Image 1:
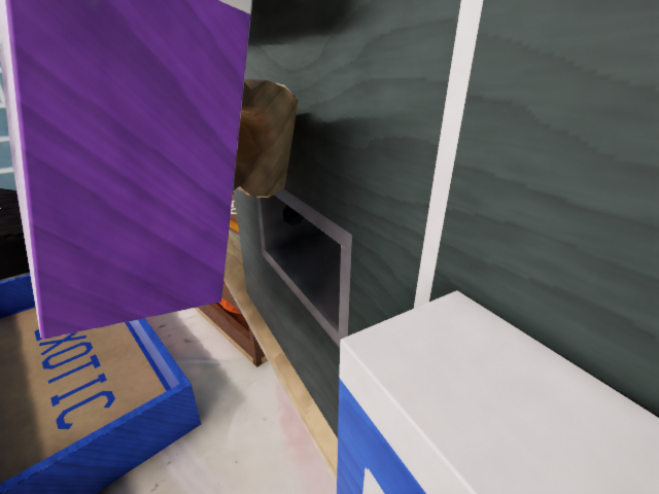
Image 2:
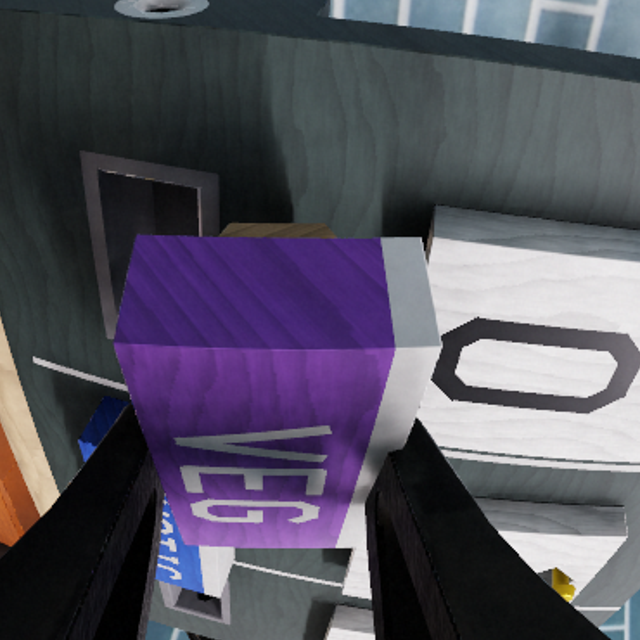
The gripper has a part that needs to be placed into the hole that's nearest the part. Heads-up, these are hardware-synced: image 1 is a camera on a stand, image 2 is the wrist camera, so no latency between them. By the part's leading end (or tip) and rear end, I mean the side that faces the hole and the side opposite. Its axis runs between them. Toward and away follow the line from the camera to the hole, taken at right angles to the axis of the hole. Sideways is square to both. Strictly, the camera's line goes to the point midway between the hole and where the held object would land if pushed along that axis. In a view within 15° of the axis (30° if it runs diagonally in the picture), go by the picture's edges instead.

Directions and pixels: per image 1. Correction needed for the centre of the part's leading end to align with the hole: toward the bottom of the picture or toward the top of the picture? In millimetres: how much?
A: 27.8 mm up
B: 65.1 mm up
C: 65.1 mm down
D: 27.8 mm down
D

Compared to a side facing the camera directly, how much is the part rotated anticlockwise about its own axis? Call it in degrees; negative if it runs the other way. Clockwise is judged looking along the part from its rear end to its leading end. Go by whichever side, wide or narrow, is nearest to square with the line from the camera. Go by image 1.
-3

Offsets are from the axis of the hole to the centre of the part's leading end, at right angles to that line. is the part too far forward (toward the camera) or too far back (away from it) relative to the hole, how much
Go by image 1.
too far forward, 2.8 mm

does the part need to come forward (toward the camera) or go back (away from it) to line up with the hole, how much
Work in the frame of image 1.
back, 2.8 mm

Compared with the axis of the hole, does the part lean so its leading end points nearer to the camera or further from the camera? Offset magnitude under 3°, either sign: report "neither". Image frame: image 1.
Further

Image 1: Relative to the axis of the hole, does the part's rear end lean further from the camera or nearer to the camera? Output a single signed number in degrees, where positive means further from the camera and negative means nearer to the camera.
-15

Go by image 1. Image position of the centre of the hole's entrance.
(293, 247)

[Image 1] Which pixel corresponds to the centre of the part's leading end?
(241, 131)

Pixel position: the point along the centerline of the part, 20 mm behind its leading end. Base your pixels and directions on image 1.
(135, 113)

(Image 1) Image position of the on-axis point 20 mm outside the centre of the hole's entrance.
(210, 269)

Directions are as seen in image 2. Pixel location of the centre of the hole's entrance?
(154, 268)

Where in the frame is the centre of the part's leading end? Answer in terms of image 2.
(276, 294)

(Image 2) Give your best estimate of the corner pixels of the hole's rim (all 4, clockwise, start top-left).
(99, 171), (199, 189), (204, 350), (120, 329)

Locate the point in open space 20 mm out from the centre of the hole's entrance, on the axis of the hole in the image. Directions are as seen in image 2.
(112, 333)

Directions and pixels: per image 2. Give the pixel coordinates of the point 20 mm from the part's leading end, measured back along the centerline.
(275, 391)

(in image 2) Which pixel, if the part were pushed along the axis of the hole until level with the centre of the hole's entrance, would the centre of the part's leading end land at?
(286, 268)

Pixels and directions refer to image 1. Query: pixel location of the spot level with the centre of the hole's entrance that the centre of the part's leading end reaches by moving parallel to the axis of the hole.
(275, 128)

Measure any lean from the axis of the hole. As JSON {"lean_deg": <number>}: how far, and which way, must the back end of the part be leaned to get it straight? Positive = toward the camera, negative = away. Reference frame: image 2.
{"lean_deg": 5}

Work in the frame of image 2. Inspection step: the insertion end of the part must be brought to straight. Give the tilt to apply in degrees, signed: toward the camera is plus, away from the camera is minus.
-5°

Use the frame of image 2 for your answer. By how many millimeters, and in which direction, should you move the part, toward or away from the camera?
16.1 mm away from the camera
